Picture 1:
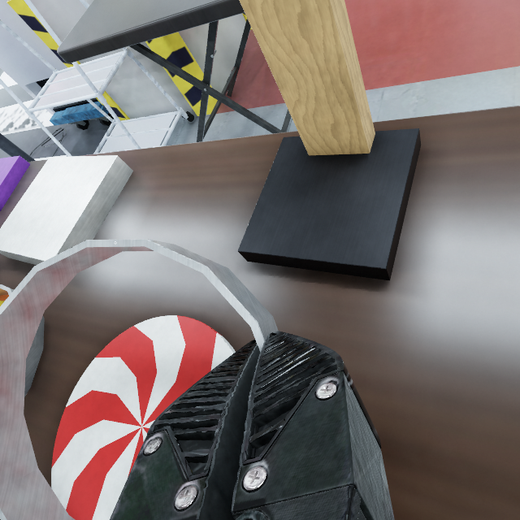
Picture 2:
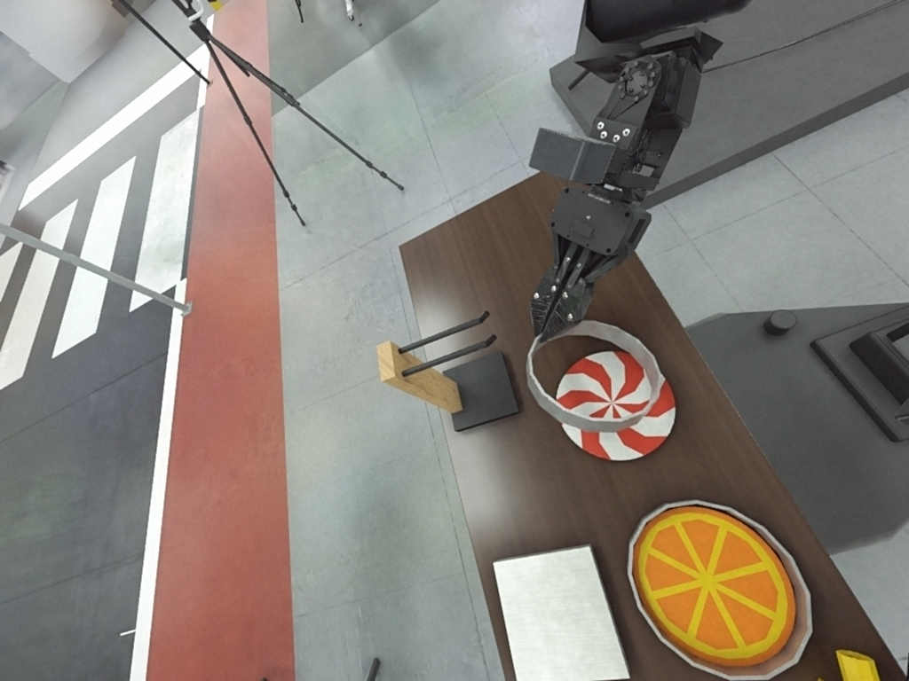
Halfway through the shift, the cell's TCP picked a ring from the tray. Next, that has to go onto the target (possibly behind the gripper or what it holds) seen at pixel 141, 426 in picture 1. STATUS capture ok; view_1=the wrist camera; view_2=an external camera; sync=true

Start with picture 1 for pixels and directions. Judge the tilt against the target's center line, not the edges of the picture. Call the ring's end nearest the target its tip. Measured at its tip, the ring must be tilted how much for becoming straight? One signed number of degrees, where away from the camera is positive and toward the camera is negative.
-13°
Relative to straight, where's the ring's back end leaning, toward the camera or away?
It's leaning toward the camera.
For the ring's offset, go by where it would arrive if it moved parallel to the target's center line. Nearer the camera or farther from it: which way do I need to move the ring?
Farther from it.
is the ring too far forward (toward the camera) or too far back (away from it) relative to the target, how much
too far forward, 30.5 mm
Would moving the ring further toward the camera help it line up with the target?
No
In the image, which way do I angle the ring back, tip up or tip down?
Tip down
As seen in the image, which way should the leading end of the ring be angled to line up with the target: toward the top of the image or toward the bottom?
bottom
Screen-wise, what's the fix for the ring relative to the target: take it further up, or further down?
Take it further down on the screen.
